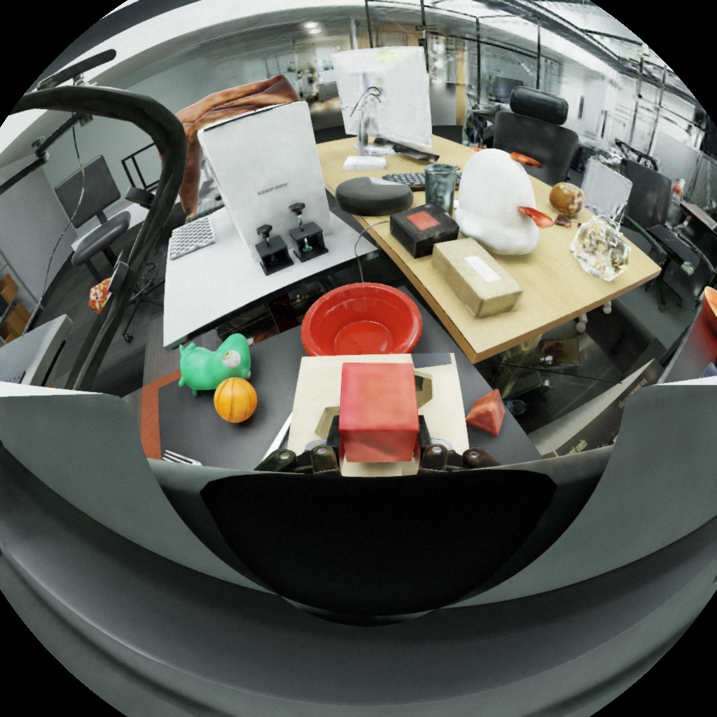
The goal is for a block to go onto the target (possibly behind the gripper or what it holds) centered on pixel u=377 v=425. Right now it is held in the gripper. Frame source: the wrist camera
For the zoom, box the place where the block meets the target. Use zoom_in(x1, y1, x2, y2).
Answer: zoom_in(260, 290, 610, 640)
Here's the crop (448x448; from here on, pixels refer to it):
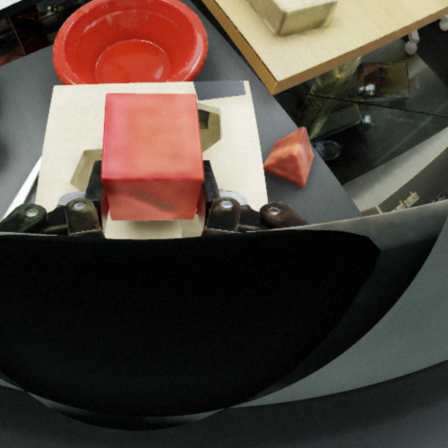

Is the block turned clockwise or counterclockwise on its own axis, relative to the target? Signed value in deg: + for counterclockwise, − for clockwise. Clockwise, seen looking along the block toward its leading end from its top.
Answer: 1

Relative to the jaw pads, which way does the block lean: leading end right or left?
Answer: right

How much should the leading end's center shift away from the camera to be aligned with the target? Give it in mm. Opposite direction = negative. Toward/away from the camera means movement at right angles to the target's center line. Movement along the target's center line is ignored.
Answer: 11.2

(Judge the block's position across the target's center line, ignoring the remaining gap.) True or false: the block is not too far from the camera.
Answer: True

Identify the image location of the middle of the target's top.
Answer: (150, 174)

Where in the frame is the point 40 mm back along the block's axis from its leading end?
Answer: (149, 148)

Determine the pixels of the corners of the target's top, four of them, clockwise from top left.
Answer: (53, 85), (248, 79), (276, 282), (23, 281)

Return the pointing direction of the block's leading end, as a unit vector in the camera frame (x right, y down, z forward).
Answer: [0.09, 0.61, 0.79]

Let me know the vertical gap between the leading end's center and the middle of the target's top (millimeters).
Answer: 14.6 mm

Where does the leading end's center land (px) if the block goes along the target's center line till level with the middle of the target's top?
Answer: (153, 190)
